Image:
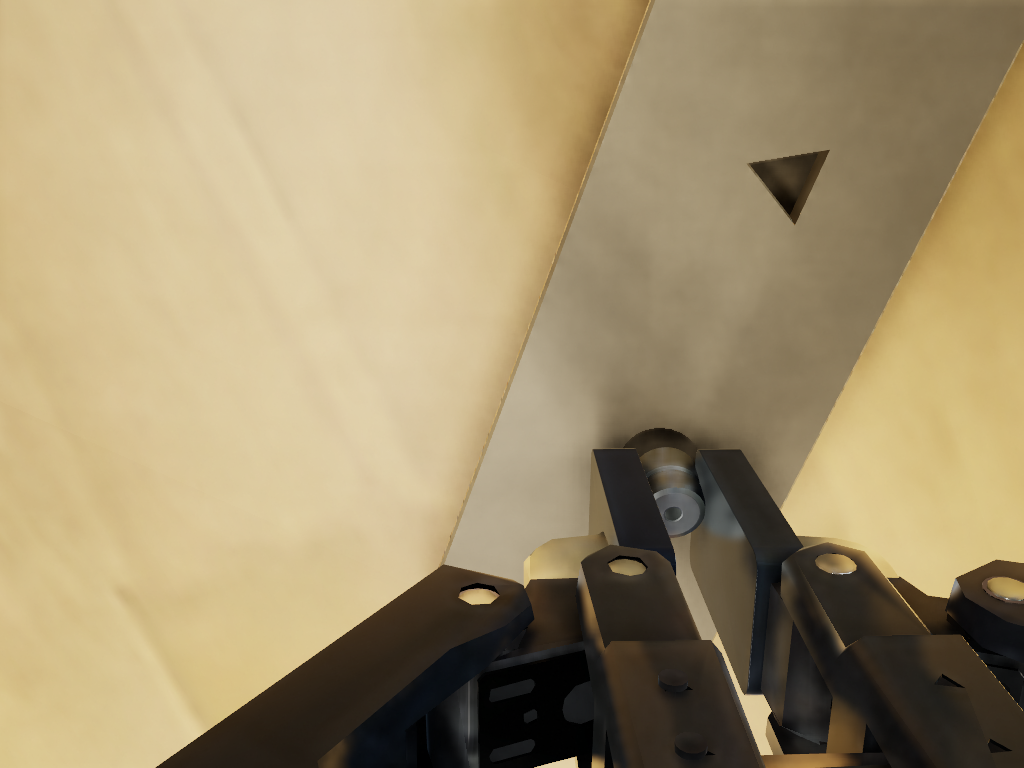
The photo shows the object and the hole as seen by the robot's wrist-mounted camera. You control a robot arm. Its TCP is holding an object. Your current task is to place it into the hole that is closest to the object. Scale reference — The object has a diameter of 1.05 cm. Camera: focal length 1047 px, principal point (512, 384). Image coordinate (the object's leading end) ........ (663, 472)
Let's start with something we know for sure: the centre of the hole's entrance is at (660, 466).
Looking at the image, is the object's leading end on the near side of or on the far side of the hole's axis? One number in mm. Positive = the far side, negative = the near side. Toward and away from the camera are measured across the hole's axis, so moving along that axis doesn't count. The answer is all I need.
-0.3
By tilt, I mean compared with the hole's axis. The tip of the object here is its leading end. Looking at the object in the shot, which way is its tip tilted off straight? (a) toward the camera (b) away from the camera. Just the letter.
a
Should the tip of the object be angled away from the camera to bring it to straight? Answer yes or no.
yes
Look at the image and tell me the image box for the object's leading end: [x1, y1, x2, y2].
[631, 445, 695, 498]
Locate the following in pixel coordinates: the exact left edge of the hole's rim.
(618, 466)
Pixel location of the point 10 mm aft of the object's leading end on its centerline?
(672, 510)
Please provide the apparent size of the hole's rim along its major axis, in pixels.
84
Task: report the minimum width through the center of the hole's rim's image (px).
75
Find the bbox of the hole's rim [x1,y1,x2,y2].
[618, 428, 702, 503]
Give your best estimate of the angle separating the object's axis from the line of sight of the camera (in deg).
37.5
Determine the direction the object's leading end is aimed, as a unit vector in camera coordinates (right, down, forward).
[-0.02, -0.52, 0.85]
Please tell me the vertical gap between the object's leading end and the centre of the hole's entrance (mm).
2.8
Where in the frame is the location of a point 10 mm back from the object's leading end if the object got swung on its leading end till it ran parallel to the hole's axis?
(663, 501)
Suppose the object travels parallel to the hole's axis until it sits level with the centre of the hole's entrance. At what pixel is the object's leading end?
(663, 464)
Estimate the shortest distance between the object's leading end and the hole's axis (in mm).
0.6
